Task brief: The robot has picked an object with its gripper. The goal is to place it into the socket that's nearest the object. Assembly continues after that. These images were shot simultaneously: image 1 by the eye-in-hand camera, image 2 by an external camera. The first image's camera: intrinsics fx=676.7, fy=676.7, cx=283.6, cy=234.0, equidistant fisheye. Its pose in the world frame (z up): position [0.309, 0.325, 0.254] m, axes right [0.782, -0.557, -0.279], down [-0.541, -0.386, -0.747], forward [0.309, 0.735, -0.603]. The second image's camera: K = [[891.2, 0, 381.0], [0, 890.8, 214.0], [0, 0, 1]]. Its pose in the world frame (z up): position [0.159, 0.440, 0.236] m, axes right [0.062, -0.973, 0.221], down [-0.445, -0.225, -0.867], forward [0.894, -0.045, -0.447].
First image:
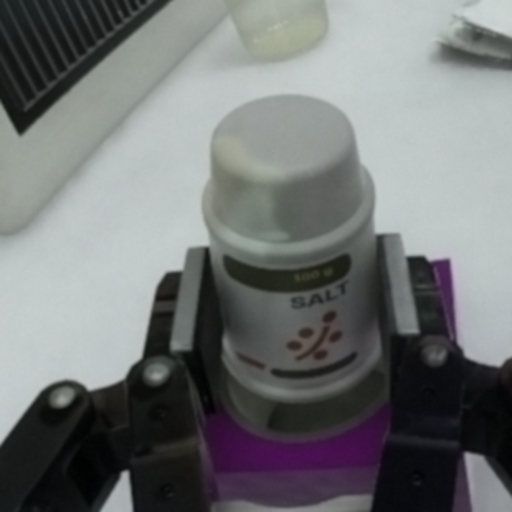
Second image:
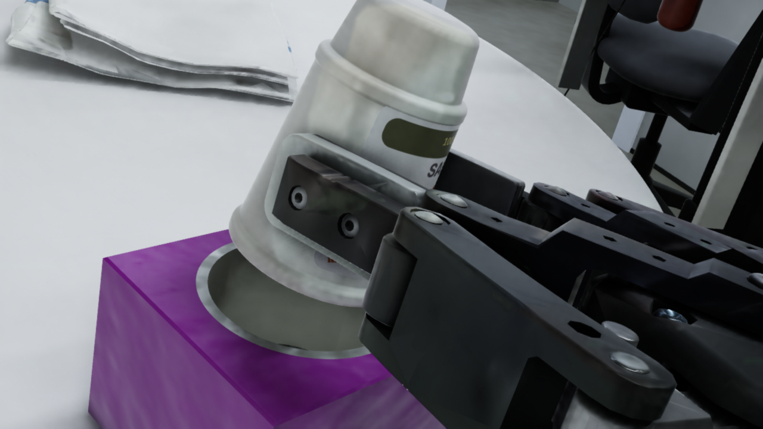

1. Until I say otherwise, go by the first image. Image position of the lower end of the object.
x=302, y=335
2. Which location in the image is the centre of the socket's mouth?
x=310, y=358
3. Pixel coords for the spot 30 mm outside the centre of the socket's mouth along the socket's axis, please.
x=280, y=283
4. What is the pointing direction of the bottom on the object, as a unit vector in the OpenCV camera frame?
[0.08, 0.73, 0.68]
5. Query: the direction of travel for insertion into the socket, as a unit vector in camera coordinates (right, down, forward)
[0.28, 0.75, 0.60]
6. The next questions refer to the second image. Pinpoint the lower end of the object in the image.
x=311, y=258
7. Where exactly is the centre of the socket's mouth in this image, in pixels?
x=305, y=291
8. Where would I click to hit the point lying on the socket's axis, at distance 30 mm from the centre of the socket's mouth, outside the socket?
x=327, y=188
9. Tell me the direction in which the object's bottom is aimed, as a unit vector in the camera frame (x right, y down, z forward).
[-0.39, 0.86, 0.32]
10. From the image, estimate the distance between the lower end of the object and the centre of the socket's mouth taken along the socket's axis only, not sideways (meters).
0.010 m
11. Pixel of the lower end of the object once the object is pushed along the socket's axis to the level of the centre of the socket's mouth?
x=304, y=290
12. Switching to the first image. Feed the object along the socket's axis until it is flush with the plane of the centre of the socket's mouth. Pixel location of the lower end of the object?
x=311, y=357
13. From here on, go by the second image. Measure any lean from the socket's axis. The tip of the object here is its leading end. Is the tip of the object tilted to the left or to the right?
The tip is tilted to the left.
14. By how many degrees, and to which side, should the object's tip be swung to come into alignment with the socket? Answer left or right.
10 degrees, right
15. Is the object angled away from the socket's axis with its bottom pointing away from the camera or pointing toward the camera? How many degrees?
Toward, 7°
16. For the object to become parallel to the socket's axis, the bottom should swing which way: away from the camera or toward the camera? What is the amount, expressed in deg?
Away, 7°
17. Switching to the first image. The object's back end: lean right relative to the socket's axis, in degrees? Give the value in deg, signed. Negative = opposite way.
10
